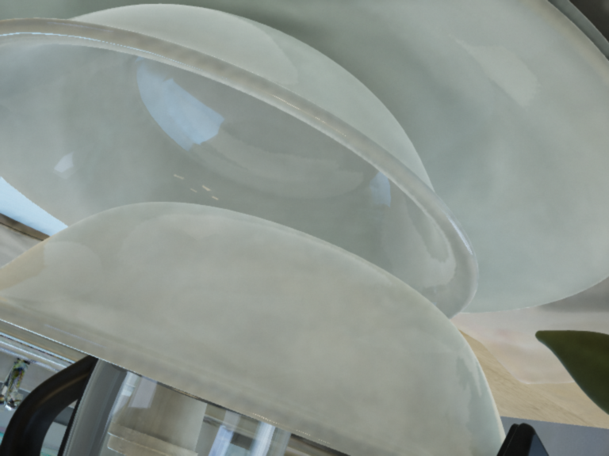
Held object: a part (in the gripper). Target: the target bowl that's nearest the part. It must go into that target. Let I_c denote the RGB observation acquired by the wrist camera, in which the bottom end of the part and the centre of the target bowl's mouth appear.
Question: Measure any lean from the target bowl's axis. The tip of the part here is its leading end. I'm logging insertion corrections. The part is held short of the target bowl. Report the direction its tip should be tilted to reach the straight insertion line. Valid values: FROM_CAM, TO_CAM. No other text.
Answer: FROM_CAM
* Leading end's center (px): [290, 273]
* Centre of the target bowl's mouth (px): [208, 229]
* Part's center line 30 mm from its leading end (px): [247, 386]
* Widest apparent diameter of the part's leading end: 316 px
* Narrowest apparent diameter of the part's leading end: 79 px
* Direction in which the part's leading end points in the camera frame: [0.34, -0.88, 0.32]
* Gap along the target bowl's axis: 3.9 mm
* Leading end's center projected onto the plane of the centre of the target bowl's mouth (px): [295, 260]
